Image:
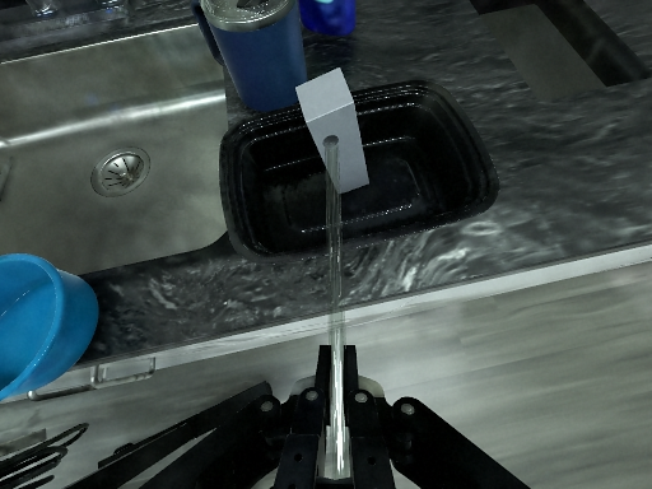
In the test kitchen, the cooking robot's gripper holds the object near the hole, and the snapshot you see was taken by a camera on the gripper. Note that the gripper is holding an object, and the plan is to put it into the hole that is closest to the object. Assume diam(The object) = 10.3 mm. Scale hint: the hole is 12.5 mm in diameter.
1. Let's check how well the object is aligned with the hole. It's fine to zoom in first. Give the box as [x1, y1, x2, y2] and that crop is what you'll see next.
[260, 90, 390, 220]
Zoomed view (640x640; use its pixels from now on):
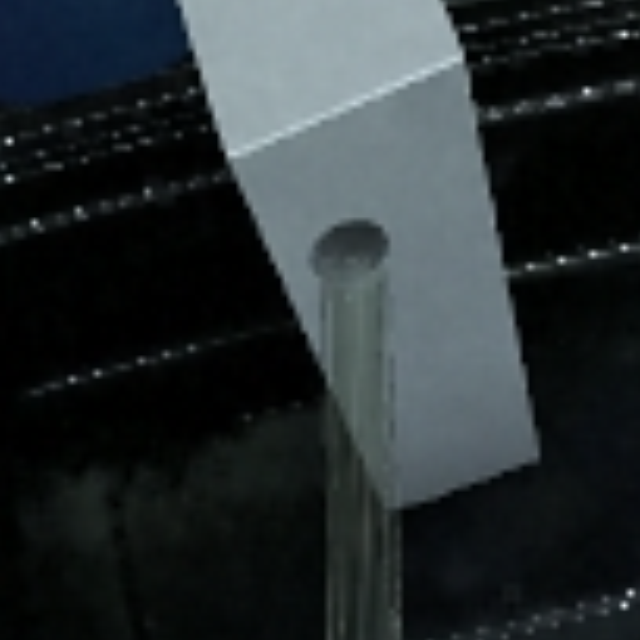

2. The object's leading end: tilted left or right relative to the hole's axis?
right

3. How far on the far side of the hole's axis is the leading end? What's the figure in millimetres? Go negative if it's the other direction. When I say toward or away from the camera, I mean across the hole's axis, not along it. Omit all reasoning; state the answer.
1
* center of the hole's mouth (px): (349, 252)
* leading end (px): (355, 275)
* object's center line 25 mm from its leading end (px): (359, 418)
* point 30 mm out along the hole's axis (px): (402, 409)
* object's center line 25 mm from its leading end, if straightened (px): (399, 406)
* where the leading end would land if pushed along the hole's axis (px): (348, 256)
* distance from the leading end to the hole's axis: 1 mm
